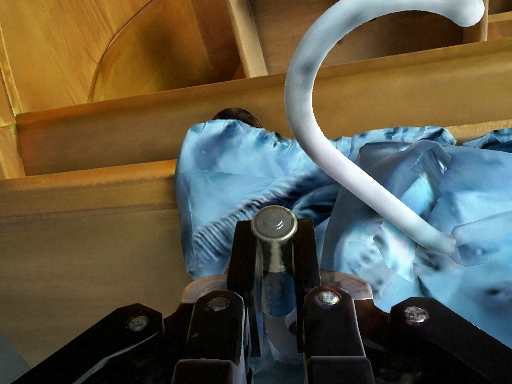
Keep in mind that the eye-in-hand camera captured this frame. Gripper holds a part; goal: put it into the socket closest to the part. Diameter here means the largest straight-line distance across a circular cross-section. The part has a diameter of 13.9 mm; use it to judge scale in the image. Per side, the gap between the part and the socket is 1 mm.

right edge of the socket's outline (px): (322, 319)
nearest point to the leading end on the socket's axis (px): (304, 297)
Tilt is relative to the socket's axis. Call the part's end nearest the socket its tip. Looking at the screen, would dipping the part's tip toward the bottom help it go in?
No
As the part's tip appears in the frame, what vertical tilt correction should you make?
Tip tilted up
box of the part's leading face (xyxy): [259, 284, 296, 318]
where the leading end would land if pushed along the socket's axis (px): (280, 323)
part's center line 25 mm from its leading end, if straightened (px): (275, 279)
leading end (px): (278, 301)
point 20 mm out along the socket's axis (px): (304, 307)
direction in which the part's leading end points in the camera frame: [0.06, 0.65, 0.76]
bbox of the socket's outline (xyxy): [285, 301, 322, 338]
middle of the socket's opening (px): (304, 319)
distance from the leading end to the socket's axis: 10 mm
